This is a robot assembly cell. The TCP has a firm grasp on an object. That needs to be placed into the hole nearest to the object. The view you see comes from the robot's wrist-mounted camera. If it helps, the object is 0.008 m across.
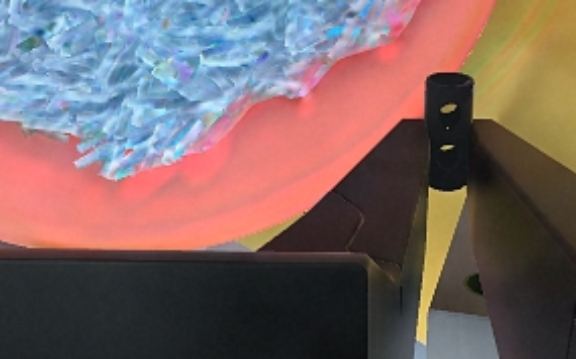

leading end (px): (445, 182)
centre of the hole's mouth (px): (493, 284)
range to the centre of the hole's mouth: 12.5 cm
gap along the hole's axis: 20.3 mm
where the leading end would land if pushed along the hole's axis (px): (440, 291)
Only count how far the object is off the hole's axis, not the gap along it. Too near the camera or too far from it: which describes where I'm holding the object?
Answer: Too near the camera.
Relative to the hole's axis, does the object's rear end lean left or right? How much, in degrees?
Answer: right, 1°
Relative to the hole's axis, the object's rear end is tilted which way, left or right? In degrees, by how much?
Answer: right, 1°
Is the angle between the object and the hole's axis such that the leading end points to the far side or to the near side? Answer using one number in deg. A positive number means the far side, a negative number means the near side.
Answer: 10
